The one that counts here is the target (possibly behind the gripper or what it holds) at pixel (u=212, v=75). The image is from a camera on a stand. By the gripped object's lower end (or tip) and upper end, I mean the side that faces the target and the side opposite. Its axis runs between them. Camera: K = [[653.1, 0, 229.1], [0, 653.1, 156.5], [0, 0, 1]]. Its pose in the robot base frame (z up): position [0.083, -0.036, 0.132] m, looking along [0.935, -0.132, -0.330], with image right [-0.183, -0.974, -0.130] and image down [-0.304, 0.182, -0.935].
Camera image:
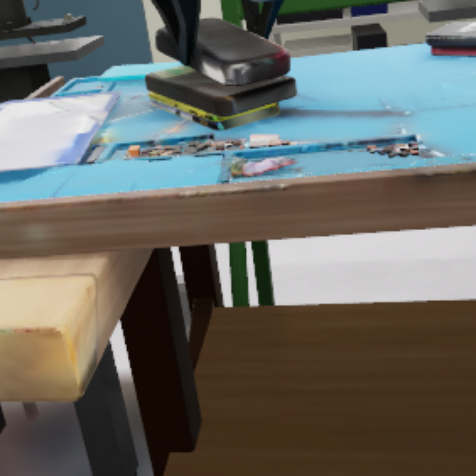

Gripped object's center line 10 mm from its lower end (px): [218, 46]
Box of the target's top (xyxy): [141, 58, 296, 97]
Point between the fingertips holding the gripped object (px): [223, 52]
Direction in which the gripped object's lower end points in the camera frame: [0.03, 0.89, 0.46]
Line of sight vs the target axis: 78°
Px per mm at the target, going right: 1.3
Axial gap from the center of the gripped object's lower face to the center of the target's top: 10.7 mm
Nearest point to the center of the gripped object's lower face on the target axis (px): [210, 61]
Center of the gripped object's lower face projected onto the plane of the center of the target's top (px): [221, 73]
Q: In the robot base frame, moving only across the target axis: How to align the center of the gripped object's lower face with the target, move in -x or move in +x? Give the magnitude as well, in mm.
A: Unclear from this view: somewhere between 20.0 mm -x and 2.0 mm +x. A closer look or another angle would help.
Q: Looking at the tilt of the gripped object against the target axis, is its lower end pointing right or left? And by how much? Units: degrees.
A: Left, 5°
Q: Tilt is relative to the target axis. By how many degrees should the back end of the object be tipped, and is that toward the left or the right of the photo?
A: 5°, toward the left.
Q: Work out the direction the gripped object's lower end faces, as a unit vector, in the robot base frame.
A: [0.16, 0.07, -0.99]
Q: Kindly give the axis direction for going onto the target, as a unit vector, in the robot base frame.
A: [0.00, 0.00, -1.00]
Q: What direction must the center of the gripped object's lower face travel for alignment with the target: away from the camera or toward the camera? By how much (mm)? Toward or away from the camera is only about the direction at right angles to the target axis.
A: Unclear from this view: probably between 25.0 mm toward and 1.0 mm away. I'd look again from closer, or from another side.
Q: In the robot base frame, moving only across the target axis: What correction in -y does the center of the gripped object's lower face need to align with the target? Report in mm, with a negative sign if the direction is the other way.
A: -7.0
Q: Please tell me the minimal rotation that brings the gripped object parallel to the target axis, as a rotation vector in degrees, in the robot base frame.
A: [-4, 9, 0]
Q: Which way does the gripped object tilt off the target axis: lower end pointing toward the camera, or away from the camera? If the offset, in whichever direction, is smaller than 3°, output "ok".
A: Away
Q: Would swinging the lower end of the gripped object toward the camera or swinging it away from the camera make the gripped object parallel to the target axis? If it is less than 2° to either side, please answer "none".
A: Toward
